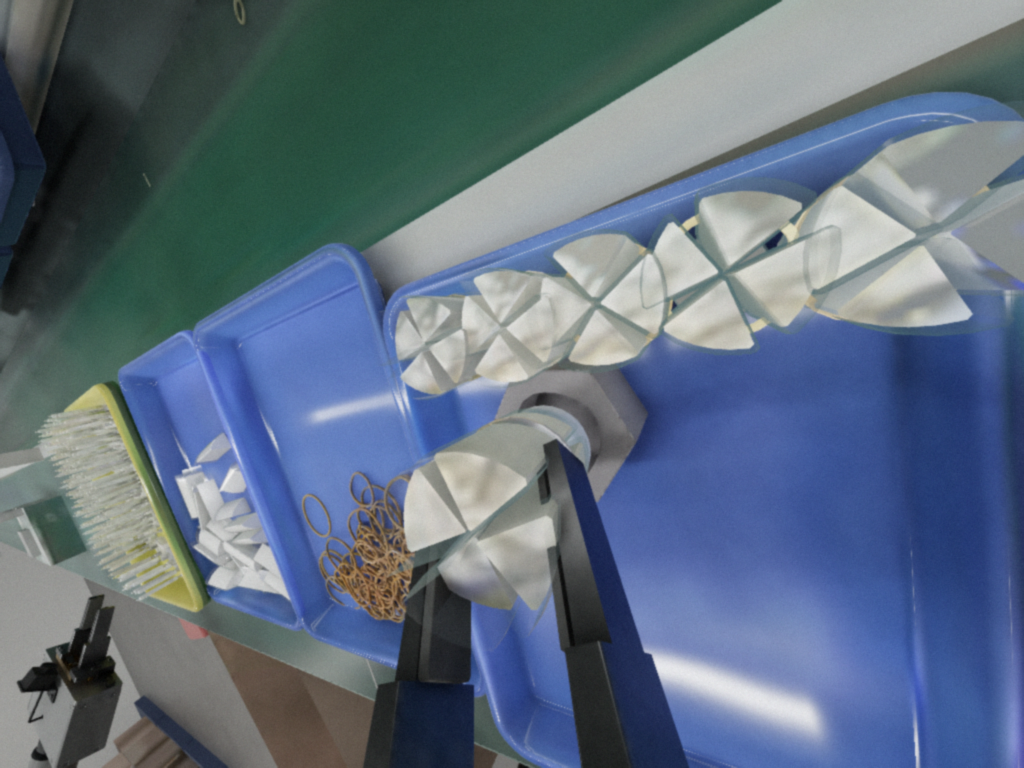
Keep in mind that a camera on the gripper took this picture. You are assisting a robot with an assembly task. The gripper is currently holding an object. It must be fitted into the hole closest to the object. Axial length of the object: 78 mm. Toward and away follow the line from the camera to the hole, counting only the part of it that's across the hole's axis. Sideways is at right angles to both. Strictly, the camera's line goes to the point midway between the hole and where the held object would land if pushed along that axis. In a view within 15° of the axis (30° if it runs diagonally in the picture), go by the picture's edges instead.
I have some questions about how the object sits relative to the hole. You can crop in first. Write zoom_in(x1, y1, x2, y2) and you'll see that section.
zoom_in(320, 320, 680, 680)
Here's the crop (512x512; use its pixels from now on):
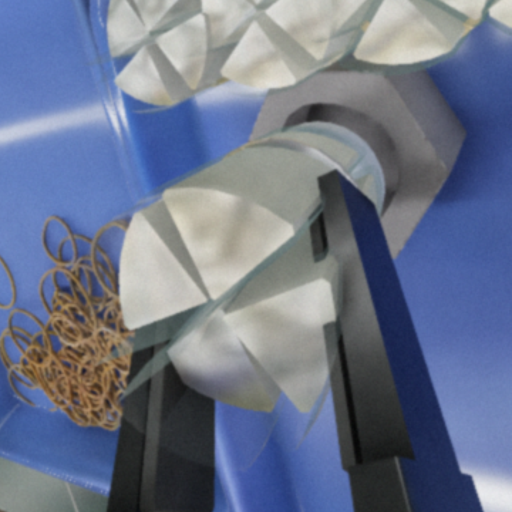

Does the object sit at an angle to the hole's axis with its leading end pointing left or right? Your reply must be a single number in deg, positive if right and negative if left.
-1

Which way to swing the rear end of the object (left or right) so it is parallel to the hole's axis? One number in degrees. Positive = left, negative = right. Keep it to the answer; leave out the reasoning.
1

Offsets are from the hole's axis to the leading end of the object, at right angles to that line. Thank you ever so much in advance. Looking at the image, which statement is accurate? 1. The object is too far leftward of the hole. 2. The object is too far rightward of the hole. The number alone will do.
2

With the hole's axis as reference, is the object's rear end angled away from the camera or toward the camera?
Toward

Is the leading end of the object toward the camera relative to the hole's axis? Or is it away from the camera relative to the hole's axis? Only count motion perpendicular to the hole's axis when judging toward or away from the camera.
Toward

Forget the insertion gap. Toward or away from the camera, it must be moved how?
Away from the camera

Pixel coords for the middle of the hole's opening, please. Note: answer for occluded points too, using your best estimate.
(334, 165)

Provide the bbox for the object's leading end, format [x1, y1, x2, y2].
[264, 120, 385, 241]

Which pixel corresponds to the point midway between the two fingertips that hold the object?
(256, 234)

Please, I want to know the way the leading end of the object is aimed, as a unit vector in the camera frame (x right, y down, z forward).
[0.34, -0.13, 0.93]

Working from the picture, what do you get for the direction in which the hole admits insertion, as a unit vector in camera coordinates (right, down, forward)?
[0.46, -0.24, 0.85]

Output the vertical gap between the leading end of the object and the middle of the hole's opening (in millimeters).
18.2 mm

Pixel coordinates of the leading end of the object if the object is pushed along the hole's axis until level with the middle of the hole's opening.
(343, 159)
